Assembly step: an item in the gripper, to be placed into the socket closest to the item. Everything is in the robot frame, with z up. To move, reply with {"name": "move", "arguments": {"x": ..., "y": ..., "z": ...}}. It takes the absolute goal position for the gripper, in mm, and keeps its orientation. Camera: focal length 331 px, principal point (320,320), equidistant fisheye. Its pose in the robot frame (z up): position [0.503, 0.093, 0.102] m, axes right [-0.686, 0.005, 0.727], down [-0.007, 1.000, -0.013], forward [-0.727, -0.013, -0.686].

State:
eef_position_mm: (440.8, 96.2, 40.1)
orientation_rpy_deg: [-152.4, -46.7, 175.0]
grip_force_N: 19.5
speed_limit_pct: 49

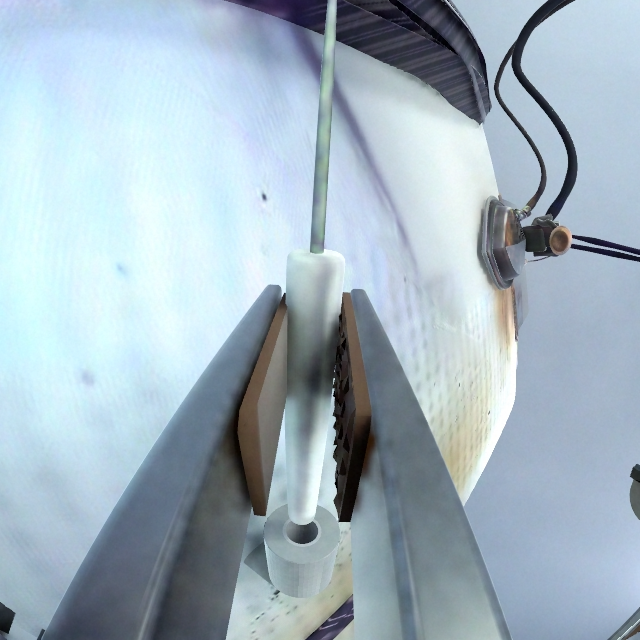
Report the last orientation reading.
[-152.4, -46.7, 175.0]

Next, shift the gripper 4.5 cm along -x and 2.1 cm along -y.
{"name": "move", "arguments": {"x": 395.8, "y": 75.2, "z": 40.1}}

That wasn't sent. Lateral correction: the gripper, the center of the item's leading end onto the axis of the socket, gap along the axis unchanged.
{"name": "move", "arguments": {"x": 439.0, "y": 95.3, "z": 38.9}}
